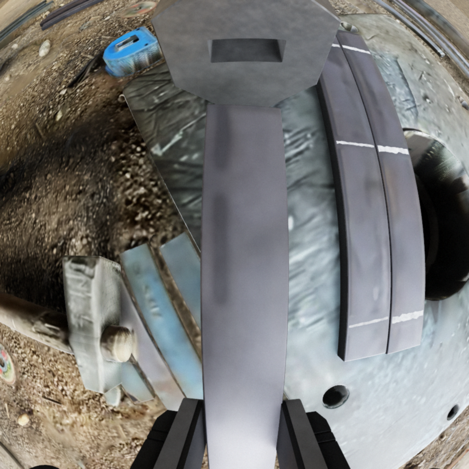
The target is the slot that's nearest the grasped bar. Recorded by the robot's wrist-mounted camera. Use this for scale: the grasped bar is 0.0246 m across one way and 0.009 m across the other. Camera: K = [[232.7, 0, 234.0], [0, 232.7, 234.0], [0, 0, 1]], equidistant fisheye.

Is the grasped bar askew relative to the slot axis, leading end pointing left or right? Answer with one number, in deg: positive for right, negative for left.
1

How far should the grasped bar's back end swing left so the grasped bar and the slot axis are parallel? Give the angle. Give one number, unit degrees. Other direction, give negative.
-1

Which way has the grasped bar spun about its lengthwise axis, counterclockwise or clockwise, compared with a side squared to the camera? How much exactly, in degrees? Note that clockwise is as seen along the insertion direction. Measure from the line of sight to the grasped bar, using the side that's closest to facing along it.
clockwise, 6°

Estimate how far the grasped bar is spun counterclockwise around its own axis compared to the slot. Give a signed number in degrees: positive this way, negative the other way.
-5

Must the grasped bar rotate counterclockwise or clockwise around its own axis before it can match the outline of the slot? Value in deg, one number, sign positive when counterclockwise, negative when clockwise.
5

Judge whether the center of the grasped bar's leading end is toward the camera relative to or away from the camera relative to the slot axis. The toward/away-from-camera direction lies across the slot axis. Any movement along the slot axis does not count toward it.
away

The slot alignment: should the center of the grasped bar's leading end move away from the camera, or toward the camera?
toward

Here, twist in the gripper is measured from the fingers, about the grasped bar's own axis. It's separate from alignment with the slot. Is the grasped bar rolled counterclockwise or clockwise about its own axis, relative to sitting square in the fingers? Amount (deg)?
clockwise, 6°
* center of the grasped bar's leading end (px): (243, 112)
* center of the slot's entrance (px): (246, 50)
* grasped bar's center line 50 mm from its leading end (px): (244, 260)
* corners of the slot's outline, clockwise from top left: (207, 40), (286, 39), (282, 62), (210, 62)
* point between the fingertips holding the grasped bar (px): (241, 431)
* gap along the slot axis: 23 mm
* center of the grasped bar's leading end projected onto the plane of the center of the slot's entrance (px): (240, 69)
